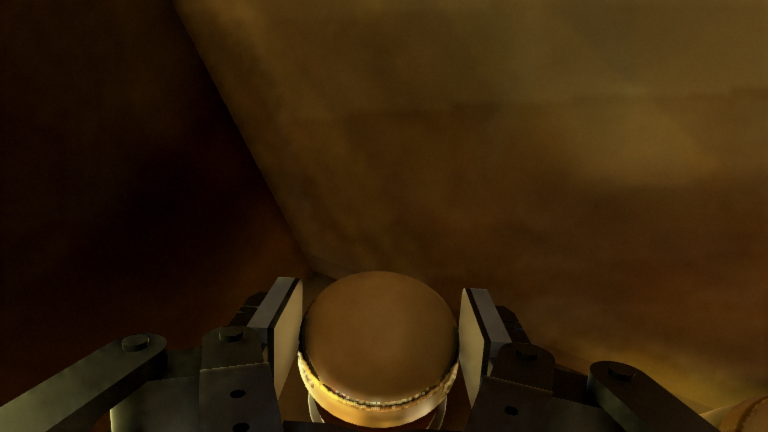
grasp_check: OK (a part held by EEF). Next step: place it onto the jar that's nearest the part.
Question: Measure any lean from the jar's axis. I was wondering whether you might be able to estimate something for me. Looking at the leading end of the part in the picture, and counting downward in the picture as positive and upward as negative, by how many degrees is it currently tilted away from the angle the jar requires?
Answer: +15°
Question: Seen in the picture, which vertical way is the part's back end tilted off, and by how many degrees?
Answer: Up, 15°
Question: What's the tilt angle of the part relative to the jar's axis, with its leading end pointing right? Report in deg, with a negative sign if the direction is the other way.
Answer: -2
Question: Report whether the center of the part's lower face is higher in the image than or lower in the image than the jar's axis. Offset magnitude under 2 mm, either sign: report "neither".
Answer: Higher
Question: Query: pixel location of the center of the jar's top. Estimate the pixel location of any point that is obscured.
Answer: (377, 378)
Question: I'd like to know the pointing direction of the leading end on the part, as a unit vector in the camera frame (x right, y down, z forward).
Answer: [-0.04, 0.72, 0.69]
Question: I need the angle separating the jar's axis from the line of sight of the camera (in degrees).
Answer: 13
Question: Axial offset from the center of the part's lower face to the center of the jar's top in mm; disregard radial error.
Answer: Unclear from nearly end-on: about 2 to 21 mm. A side view would help.
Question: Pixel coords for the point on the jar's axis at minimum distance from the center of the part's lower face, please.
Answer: (377, 371)
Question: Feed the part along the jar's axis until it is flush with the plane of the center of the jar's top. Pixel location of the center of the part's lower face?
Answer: (378, 357)
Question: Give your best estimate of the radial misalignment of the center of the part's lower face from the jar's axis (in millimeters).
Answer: 6.9
